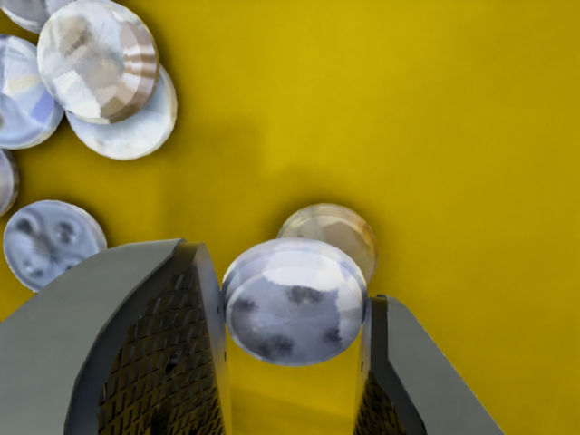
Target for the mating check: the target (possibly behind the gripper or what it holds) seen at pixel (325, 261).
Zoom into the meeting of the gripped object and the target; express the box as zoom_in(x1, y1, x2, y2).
zoom_in(130, 110, 420, 400)
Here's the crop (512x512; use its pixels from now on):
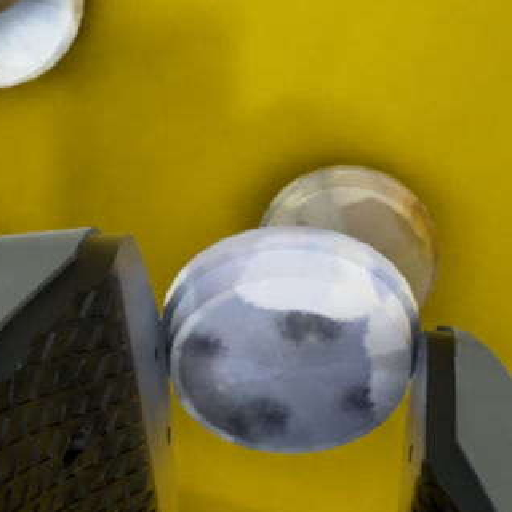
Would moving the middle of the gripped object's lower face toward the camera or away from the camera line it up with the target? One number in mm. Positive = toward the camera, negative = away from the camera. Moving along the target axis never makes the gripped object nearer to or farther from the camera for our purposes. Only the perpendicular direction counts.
-4
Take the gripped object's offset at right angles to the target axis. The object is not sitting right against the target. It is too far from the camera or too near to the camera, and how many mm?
Too near to the camera, by 4 mm.
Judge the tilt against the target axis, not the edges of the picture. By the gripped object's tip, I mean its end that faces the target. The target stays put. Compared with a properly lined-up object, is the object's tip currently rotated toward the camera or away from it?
The tip is rotated 16° toward the camera.
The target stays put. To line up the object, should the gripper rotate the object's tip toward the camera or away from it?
Rotate the tip 16° away from the camera.
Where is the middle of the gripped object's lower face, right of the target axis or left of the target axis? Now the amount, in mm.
left, 6 mm
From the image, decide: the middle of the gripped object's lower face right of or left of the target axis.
left
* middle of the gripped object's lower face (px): (289, 326)
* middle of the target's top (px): (345, 268)
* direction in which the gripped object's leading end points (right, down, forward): [0.01, -0.54, 0.84]
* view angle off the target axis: 21°
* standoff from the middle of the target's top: 28 mm
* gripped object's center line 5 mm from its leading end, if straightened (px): (286, 349)
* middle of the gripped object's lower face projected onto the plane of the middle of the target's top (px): (305, 236)
